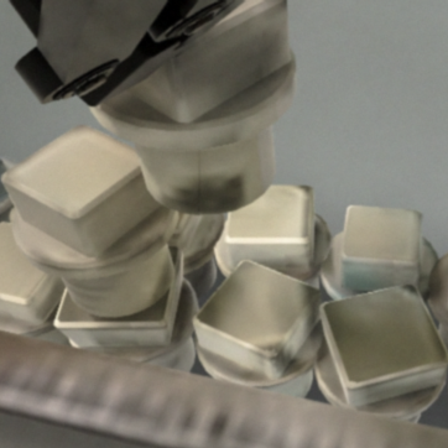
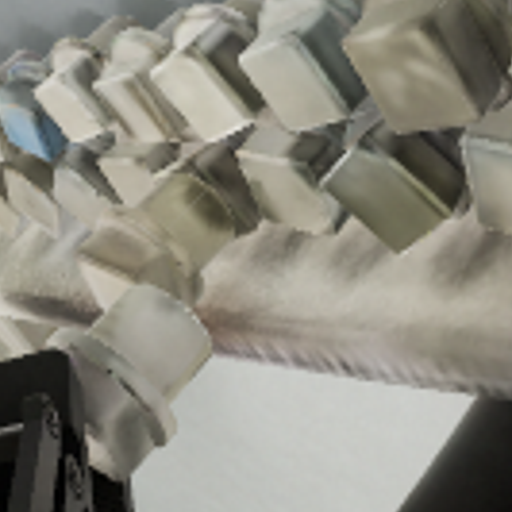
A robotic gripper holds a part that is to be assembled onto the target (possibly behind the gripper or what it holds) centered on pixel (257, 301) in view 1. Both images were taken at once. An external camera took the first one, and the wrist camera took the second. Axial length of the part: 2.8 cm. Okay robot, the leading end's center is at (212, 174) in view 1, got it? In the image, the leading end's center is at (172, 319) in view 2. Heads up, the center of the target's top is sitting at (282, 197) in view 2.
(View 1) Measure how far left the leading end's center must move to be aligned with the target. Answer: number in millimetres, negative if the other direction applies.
-3.9

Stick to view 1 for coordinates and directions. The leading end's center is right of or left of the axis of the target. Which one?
left
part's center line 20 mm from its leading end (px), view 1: (189, 56)
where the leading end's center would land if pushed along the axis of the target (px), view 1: (237, 306)
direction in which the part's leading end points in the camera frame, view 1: [-0.05, 0.62, 0.78]
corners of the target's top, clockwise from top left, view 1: (243, 254), (322, 286), (273, 354), (189, 317)

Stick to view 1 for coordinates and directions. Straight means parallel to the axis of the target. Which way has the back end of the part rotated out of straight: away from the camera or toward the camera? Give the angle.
Toward the camera, 1.8°
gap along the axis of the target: 31.9 mm
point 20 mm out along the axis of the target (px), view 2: (218, 267)
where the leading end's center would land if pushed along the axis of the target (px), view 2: (275, 206)

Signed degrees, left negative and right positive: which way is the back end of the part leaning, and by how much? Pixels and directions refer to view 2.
+1.8°
